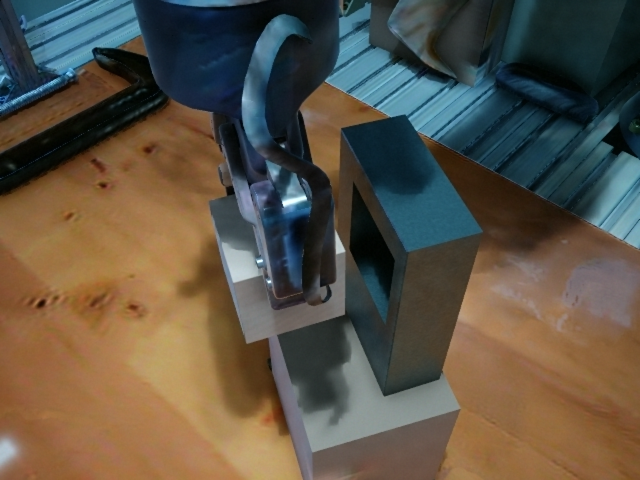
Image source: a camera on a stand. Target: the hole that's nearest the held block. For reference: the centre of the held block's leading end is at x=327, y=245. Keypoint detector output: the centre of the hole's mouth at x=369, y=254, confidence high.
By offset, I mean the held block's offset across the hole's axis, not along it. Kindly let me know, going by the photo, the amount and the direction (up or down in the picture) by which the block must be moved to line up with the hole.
Down, 10.7 mm
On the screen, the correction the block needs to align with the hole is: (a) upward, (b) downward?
(b) downward
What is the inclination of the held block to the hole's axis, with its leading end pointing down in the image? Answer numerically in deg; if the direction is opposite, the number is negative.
-1.1
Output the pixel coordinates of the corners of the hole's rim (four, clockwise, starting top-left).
x=353, y=180, x=394, y=260, x=385, y=325, x=349, y=249
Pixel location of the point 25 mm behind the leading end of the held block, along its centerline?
x=285, y=257
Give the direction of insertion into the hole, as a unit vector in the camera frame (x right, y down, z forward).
[0.95, -0.24, 0.21]
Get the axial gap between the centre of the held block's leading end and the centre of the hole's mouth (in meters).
0.0225
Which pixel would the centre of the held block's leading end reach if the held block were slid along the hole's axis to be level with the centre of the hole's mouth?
x=364, y=236
